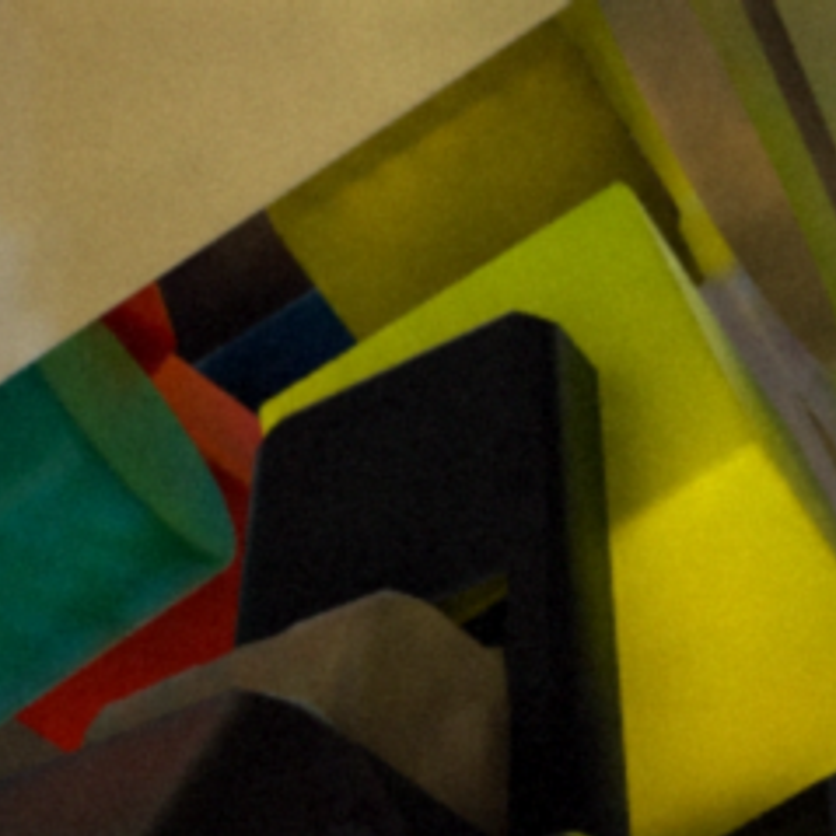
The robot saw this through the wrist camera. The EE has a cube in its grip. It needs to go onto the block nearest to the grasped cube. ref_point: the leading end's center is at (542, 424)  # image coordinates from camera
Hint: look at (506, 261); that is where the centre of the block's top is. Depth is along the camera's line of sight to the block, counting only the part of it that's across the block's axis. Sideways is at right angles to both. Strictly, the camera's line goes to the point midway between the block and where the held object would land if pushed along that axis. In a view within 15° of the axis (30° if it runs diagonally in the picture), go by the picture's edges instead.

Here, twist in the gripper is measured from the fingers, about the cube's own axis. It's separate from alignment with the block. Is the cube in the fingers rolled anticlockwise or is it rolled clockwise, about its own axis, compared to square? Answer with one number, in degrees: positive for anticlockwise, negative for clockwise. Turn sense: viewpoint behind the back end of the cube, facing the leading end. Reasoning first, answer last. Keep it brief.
Across its leading end, its midline runs from (372, 528) to (716, 317)
Square in the fingers, that would run from (374, 530) to (715, 315)
So it's rolled about 1° clockwise
=> -1

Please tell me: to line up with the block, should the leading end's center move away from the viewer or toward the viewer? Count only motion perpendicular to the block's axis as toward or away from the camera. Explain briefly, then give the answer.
Leading end at (542, 424), block at (506, 261)
Gap along the axis ≈ 28.9 mm
Pushed straight on, it lands at (430, 236)
Its miss has a component of 60.6 px toward the viewer
Scale that way ≈ 9.93 px/mm
Offset = 60.6 / 9.93 = 6.1 mm
=> away

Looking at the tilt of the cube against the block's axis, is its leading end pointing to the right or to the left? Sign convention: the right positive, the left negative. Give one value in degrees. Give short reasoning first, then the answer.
Leading end at (542, 424)
20 mm back along its center line: (613, 610)
If it were straight, that would be at (642, 591)
The difference has a component of 35.0 px to the left
At about 15.34 px/mm, that's 35.0 / 15.34 = 2.3 mm
Its back end leans asin(2.3 / 20) = 7° that way, so its leading end points to the right
=> 7

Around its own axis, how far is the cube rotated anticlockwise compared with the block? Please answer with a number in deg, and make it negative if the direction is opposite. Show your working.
Across its leading end, its midline runs from (372, 528) to (716, 317)
Matched to the block, that would run from (366, 521) to (721, 326)
So it's rolled about 4° anticlockwise
=> 4

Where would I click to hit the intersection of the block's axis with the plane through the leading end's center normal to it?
(626, 446)
